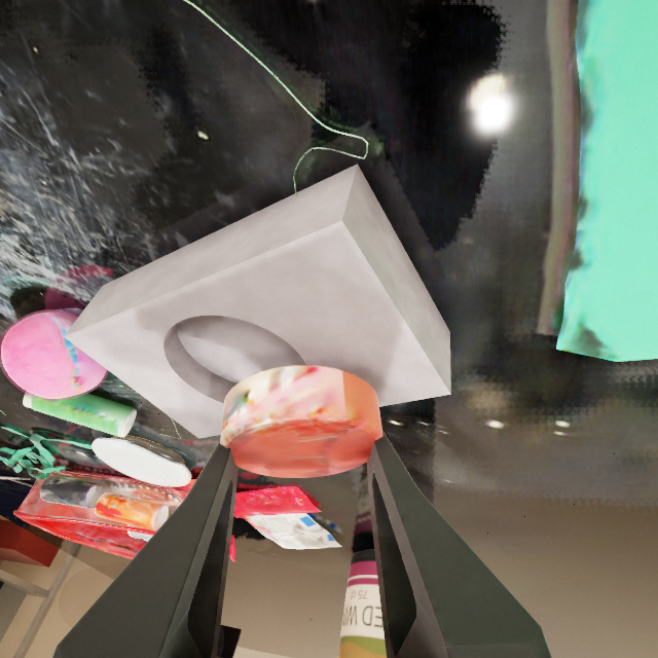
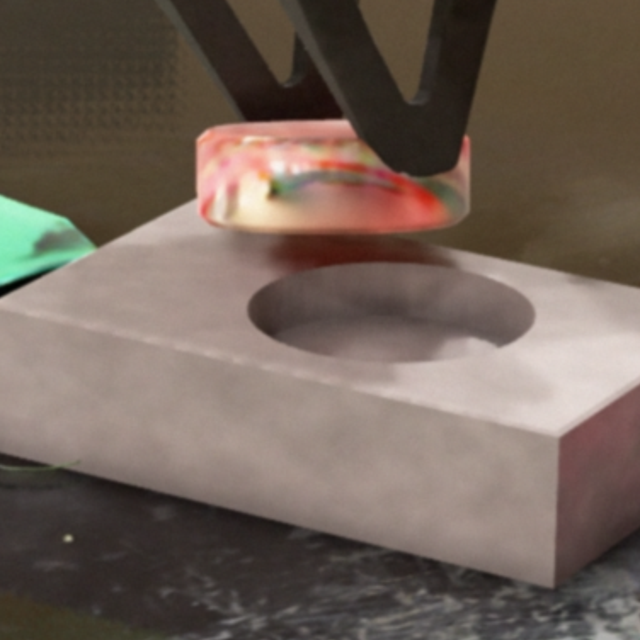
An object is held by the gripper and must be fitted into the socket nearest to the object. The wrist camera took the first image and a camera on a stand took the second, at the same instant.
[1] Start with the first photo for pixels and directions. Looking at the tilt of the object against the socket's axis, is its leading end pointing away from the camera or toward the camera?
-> Toward
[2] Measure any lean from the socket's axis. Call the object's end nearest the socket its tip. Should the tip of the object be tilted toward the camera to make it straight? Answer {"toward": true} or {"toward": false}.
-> {"toward": false}
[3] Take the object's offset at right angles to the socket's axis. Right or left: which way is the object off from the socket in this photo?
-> It's off to the right.
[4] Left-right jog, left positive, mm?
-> 26 mm
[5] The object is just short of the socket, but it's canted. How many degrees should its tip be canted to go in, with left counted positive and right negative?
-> -14°
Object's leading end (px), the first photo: (301, 402)
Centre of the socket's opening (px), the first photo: (236, 368)
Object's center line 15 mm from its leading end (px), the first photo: (302, 443)
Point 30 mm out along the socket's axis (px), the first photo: (207, 442)
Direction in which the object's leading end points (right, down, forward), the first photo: [-0.05, -0.80, 0.60]
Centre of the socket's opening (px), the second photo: (391, 311)
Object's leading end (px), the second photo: (333, 222)
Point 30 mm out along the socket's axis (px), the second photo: (394, 160)
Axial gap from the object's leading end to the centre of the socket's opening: 9 mm
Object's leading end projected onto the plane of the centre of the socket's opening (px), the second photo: (332, 267)
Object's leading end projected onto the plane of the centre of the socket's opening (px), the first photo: (307, 380)
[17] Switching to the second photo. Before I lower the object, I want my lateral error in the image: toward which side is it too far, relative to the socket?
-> The left.
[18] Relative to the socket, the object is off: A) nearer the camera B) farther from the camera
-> B
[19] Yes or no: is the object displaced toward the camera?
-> No
